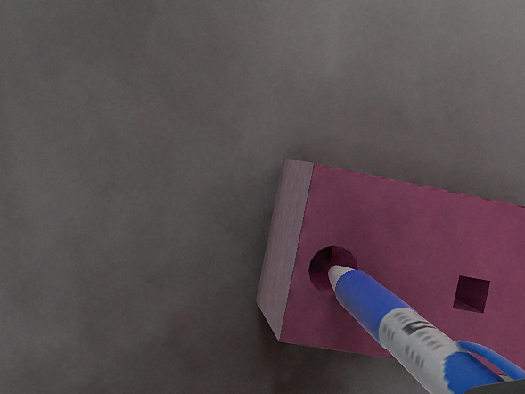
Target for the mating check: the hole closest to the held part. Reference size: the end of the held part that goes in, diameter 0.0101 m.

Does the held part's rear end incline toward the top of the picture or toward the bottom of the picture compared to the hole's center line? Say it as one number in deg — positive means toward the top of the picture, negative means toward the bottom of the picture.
-3
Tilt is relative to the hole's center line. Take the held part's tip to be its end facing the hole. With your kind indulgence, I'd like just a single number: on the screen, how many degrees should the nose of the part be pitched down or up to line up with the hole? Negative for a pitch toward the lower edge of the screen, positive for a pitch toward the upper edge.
-3°
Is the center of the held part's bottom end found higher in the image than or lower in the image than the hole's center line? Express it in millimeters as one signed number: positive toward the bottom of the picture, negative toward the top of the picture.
0
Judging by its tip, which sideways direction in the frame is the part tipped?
Left
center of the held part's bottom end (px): (335, 272)
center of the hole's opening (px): (333, 270)
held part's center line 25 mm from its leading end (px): (358, 292)
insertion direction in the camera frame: [-0.22, -0.14, 0.97]
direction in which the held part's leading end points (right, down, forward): [-0.25, -0.18, 0.95]
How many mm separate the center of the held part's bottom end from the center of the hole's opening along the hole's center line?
Can't tell exactly from nearly end-on: roughly 0 to 24 mm. A look from the side would help.
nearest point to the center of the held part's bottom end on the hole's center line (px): (335, 272)
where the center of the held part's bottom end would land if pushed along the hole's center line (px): (333, 270)
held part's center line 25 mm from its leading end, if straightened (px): (355, 288)
